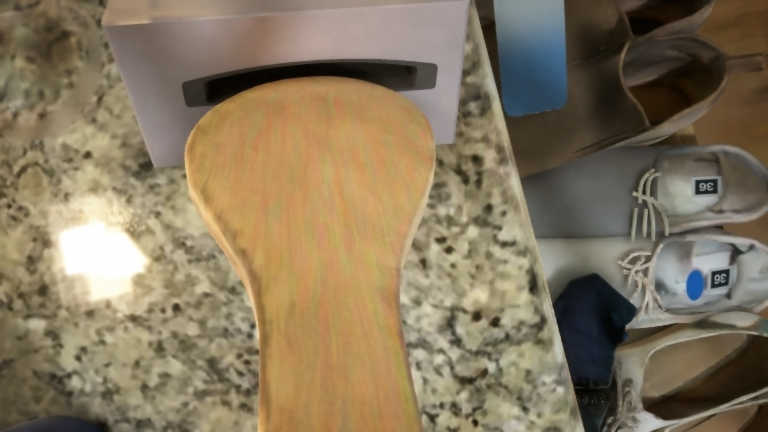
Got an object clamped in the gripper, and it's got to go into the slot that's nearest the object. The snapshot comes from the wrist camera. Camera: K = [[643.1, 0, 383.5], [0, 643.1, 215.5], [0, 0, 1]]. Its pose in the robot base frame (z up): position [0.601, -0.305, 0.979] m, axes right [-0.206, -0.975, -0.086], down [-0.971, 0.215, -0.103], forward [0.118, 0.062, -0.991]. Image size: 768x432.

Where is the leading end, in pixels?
(305, 83)
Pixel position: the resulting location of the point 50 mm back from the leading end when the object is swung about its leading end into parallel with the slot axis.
(313, 204)
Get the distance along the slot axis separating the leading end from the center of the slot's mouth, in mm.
2.1 mm
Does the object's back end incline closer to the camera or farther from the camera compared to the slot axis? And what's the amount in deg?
closer, 16°
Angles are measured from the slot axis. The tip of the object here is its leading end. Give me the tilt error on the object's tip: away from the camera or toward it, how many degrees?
Away from the camera, 16°
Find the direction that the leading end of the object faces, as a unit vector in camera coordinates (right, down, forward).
[-0.13, -0.52, 0.84]
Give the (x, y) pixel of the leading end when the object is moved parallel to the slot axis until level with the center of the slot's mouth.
(305, 79)
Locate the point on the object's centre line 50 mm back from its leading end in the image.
(310, 157)
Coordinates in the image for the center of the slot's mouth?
(311, 79)
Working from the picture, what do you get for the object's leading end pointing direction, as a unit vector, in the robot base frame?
[0.63, 0.06, -0.77]
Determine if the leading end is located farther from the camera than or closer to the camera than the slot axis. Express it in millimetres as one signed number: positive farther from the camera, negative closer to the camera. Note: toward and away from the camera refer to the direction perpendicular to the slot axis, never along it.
-0.3
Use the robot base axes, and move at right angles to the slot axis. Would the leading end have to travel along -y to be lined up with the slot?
yes
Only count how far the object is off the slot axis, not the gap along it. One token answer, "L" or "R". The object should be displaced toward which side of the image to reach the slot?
R
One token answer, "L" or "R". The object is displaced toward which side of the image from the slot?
L
